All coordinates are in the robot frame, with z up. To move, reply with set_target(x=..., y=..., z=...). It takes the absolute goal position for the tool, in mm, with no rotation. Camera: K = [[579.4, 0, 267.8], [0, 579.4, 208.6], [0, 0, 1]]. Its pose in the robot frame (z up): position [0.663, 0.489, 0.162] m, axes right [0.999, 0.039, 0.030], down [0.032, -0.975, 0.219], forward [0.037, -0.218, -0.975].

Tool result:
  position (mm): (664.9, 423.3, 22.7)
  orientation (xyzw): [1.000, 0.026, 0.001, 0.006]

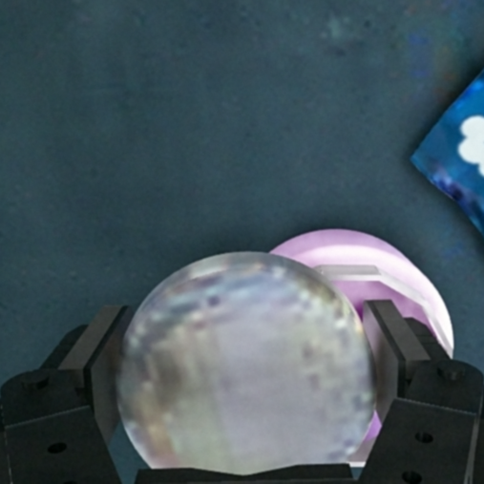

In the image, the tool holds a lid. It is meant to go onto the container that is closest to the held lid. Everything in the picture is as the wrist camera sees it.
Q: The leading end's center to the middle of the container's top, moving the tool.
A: set_target(x=689.9, y=420.5, z=18.7)
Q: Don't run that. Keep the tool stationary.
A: set_target(x=664.9, y=423.3, z=22.7)
